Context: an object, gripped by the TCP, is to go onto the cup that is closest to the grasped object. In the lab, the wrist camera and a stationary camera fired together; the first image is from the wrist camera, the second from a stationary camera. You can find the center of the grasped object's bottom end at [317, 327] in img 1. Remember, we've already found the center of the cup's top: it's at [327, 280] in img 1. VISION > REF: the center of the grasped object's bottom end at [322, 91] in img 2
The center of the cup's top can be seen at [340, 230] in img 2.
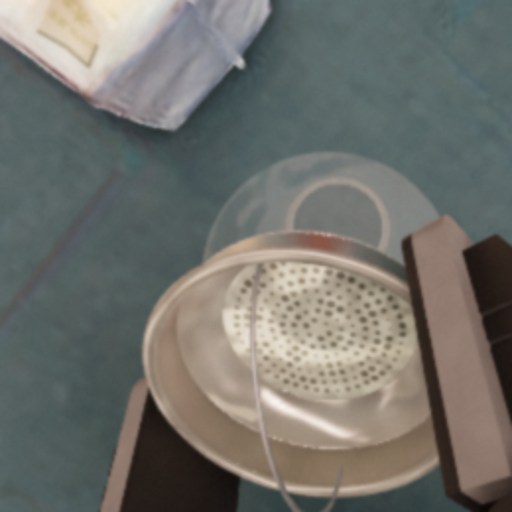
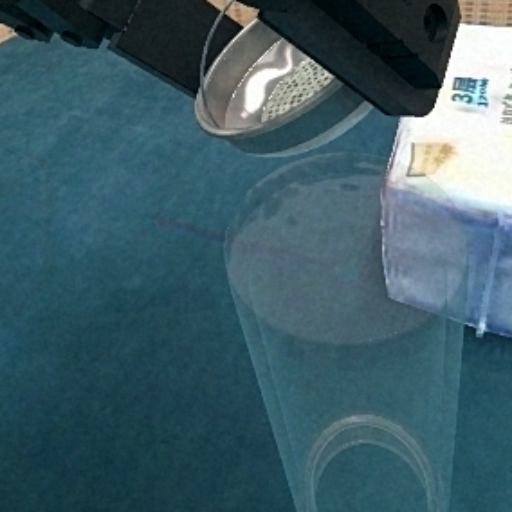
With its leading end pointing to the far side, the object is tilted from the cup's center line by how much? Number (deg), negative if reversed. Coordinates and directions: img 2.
1

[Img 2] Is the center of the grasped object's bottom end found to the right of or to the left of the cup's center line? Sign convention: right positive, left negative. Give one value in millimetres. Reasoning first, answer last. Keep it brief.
Leading end at [322, 91], cup at [340, 230]
Gap along the axis ≈ 46.6 mm
Pushed straight on, it lands at [338, 229]
Its miss has a component of 1.8 px left
Scale that way ≈ 3.63 px/mm
Offset = 1.8 / 3.63 = 0.5 mm
Answer: -0.5
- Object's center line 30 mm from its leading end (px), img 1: [282, 477]
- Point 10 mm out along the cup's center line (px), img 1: [326, 287]
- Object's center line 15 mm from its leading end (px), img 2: [286, 45]
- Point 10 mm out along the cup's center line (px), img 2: [337, 204]
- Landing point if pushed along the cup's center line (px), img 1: [326, 282]

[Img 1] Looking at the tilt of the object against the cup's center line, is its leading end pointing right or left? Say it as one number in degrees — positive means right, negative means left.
6

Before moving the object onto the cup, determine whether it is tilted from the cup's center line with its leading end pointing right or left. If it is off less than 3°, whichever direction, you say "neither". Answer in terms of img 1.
Right
